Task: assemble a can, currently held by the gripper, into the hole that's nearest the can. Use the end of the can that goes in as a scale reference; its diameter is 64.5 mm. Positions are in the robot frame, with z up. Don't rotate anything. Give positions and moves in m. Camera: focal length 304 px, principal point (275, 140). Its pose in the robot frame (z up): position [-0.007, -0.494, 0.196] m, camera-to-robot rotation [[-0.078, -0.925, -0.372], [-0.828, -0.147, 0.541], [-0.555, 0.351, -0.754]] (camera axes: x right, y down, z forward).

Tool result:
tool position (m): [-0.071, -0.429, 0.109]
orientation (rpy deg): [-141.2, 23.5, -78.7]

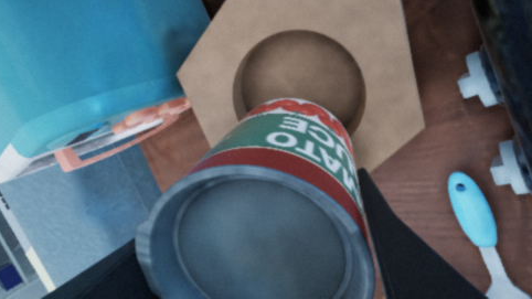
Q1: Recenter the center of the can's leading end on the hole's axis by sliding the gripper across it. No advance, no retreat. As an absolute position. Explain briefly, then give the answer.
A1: Now at [-0.071, -0.429, 0.109]
Move by [0.030, -0.004, -0.001]
x: -0.071 + 0.030 = -0.041
y: -0.429 - 0.004 = -0.433
z: 0.109 - 0.001 = 0.108
Answer: [-0.041, -0.433, 0.108]
